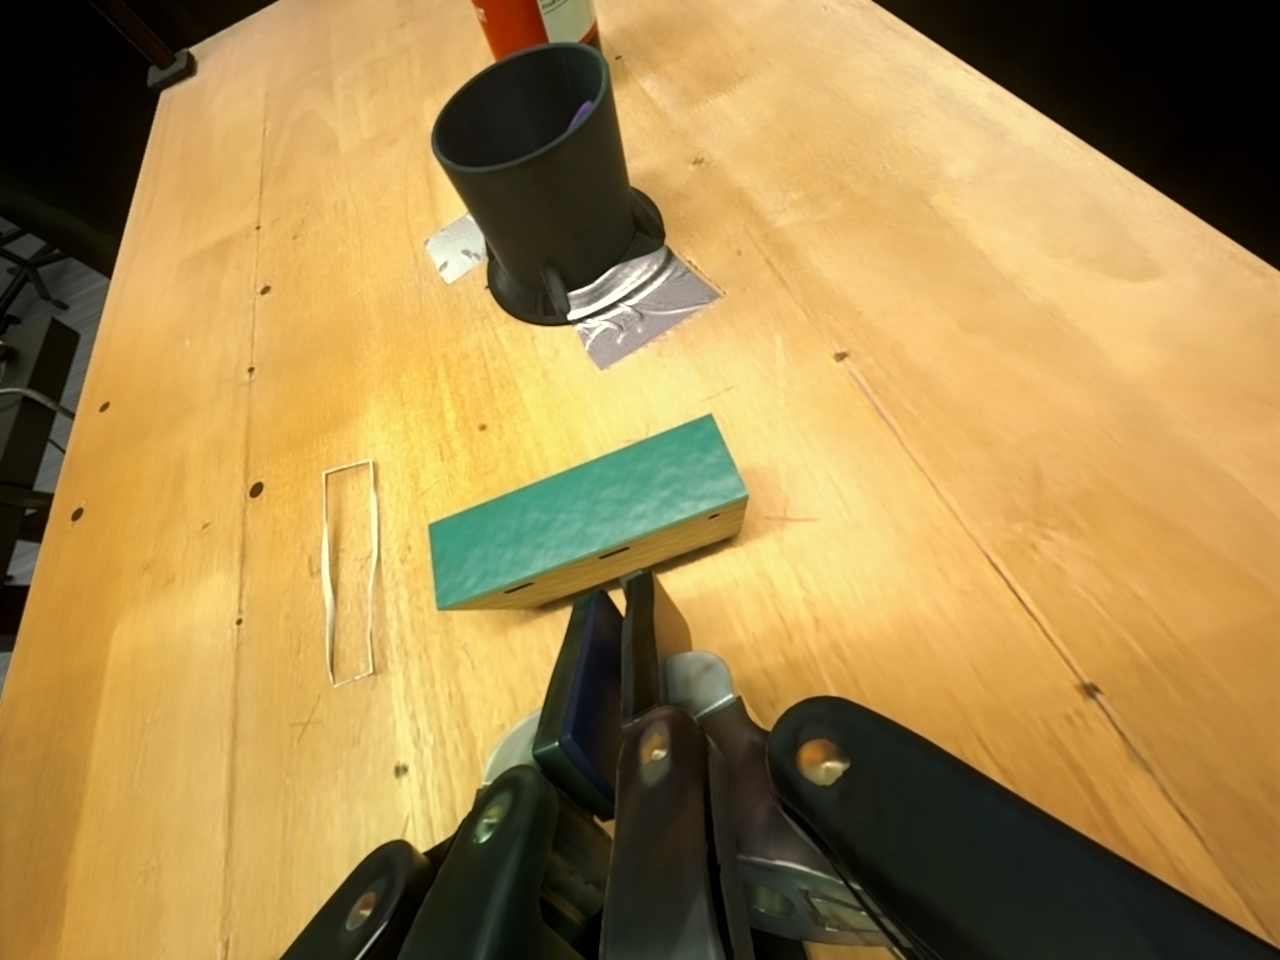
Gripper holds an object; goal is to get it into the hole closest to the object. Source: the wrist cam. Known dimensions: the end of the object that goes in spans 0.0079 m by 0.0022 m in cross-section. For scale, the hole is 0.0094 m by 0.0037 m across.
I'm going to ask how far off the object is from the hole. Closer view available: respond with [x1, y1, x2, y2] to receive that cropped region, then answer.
[590, 520, 690, 620]
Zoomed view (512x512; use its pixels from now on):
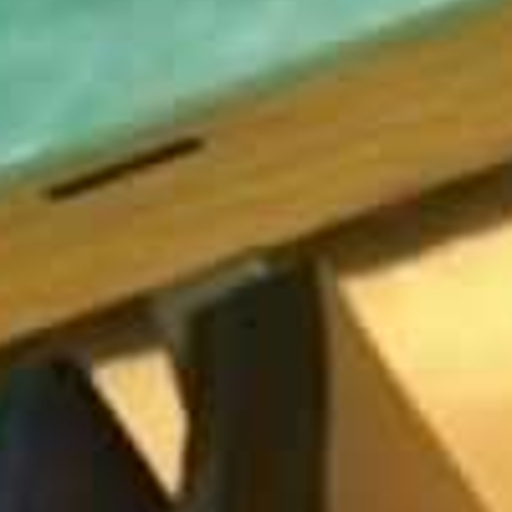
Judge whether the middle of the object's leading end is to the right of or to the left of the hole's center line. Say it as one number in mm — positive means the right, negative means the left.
+3.0
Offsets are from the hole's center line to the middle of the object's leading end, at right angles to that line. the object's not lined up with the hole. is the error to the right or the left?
to the right
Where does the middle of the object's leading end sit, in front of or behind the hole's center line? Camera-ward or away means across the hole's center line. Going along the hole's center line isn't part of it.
in front
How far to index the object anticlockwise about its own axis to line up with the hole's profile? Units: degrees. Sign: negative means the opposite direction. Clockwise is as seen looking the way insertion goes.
-22
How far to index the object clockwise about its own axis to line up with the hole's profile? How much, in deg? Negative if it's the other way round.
+22
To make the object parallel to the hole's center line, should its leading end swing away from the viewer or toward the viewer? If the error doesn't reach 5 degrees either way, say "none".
none
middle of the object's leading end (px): [209, 265]
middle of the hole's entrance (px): [123, 169]
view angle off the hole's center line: 78 degrees
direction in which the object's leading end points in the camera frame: [-0.29, -0.87, 0.39]
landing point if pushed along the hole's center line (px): [171, 139]
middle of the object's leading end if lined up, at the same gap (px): [159, 292]
